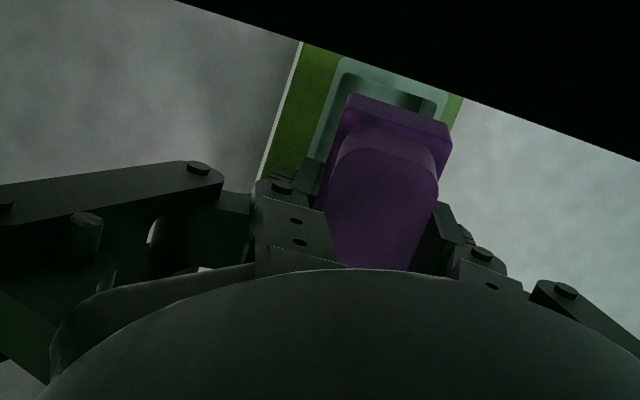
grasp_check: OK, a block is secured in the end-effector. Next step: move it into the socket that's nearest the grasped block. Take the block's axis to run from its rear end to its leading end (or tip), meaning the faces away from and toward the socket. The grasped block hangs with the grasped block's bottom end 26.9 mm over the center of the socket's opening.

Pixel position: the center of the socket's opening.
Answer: (358, 176)
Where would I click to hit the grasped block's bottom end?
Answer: (365, 199)
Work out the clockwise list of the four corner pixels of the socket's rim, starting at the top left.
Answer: (343, 70), (438, 103), (371, 271), (283, 245)
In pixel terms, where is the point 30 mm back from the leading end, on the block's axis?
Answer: (359, 243)
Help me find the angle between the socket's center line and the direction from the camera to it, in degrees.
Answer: 18 degrees
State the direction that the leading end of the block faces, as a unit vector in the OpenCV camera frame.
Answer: [0.11, -0.39, 0.91]
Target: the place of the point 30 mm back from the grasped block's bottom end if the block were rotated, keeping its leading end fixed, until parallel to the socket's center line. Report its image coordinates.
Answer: (377, 235)
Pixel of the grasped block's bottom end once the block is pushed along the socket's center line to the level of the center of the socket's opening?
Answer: (356, 175)
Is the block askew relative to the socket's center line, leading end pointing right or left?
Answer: right
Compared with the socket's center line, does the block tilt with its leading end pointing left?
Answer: no
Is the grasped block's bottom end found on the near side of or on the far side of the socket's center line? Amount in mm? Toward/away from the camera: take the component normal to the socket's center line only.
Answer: near side, 0.6 mm
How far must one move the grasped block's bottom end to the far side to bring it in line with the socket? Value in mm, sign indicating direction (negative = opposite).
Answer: +0.6
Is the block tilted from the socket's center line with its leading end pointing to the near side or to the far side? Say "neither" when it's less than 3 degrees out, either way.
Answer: neither
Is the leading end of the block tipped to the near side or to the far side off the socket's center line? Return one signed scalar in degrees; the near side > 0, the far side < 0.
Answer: +1
